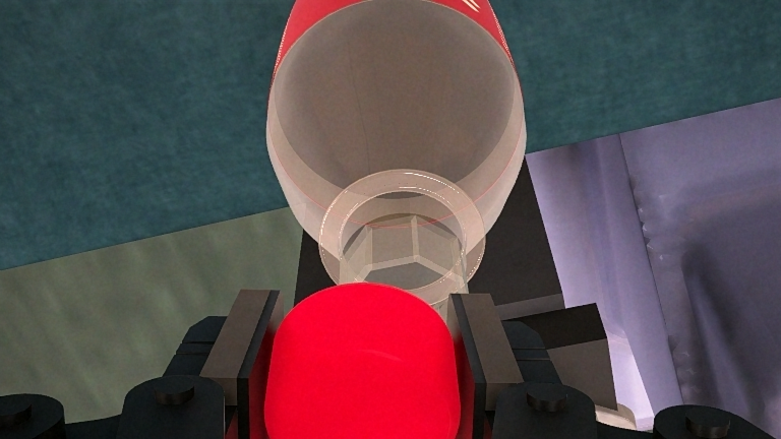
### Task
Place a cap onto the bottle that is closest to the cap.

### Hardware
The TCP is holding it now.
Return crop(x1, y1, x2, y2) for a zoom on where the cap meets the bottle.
crop(150, 9, 580, 439)
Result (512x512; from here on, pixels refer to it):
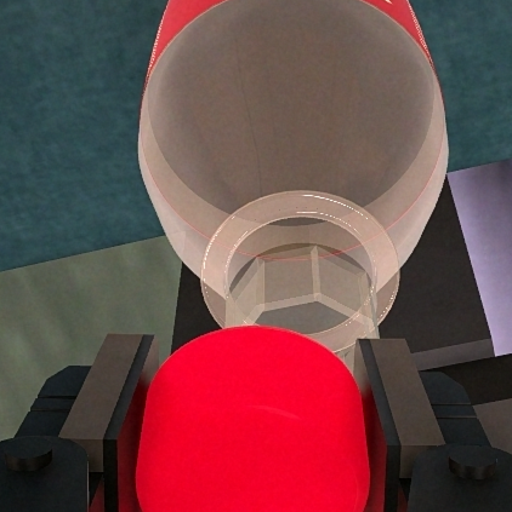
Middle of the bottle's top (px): [304, 358]
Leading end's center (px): [254, 406]
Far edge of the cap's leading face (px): [256, 483]
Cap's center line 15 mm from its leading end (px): [252, 485]
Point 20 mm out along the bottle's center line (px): [307, 450]
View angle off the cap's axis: 41.1°
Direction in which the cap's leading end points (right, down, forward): [-0.01, -0.55, 0.84]
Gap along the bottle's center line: 14.6 mm
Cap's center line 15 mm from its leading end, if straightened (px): [252, 484]
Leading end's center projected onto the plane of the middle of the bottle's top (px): [255, 341]
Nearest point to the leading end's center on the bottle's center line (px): [306, 423]

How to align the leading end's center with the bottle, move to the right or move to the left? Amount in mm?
Right, 7.2 mm

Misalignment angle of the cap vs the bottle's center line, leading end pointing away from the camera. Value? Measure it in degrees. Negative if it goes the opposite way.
-0.7

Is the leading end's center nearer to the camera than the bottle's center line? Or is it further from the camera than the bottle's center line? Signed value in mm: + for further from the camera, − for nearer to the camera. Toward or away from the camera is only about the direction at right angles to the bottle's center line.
-3.3

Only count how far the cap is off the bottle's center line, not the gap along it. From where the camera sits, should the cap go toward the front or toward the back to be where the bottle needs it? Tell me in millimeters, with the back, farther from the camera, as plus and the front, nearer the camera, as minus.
+3.3 mm

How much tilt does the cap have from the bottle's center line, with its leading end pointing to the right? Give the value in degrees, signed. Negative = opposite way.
-0.2
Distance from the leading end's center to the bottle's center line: 7.9 mm
